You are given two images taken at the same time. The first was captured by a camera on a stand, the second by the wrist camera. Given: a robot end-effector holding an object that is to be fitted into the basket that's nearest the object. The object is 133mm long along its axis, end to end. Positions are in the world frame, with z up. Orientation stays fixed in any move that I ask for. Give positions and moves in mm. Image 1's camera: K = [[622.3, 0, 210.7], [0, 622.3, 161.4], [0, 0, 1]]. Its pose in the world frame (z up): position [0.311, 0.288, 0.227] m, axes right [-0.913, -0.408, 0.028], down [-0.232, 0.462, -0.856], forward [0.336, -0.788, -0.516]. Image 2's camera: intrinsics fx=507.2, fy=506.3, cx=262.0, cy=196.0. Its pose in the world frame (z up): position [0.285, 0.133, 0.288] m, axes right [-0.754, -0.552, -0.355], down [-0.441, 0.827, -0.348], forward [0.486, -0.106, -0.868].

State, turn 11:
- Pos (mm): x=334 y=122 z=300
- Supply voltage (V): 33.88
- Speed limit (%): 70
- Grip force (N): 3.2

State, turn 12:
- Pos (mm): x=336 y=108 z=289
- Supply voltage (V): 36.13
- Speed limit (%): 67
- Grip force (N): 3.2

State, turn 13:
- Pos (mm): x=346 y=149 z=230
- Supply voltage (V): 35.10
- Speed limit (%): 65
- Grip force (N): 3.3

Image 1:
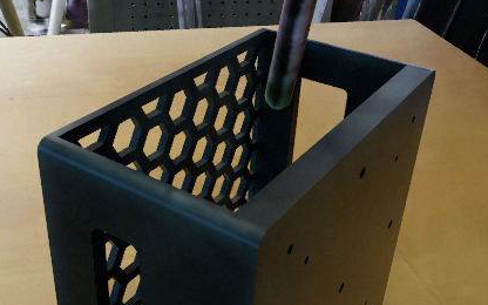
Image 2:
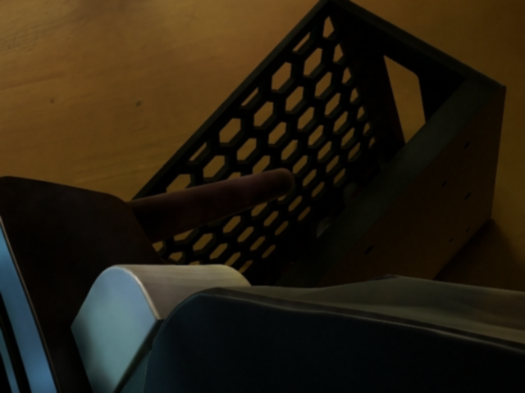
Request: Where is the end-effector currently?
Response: x=346 y=149 z=230
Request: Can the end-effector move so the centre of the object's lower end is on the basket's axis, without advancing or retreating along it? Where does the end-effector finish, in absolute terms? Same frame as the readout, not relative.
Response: x=355 y=145 z=230
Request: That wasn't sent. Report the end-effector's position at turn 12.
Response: x=336 y=108 z=289
